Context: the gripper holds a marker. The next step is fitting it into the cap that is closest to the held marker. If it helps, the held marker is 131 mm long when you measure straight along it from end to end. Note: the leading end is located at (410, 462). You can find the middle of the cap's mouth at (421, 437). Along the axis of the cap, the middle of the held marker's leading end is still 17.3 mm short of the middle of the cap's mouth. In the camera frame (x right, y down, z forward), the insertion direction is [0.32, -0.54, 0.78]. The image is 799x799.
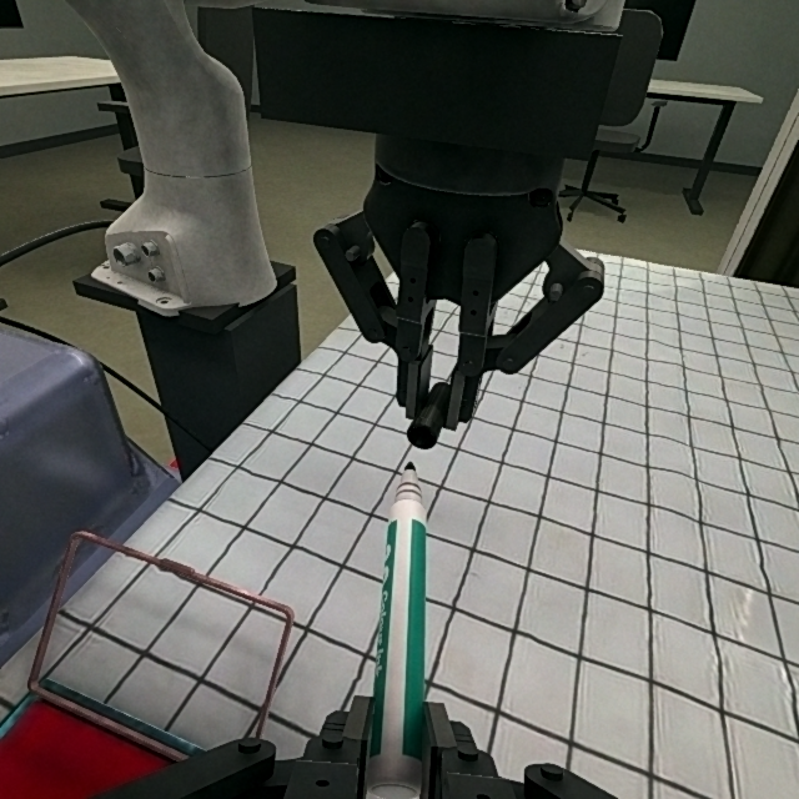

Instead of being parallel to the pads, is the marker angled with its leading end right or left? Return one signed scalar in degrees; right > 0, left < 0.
-0.5
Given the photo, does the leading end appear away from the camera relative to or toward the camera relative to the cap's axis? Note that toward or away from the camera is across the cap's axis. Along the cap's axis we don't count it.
away
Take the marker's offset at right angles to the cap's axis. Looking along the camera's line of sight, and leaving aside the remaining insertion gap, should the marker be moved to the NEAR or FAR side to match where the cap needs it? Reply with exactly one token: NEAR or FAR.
NEAR
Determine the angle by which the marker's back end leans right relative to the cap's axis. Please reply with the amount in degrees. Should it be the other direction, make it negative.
+15.7
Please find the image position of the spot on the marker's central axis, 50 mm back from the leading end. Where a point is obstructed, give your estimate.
(406, 549)
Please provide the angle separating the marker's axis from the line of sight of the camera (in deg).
44.3 degrees
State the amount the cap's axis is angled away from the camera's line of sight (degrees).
41.6 degrees
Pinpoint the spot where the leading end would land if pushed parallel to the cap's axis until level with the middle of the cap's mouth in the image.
(420, 440)
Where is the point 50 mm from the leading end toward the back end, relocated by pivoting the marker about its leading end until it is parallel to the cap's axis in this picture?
(372, 540)
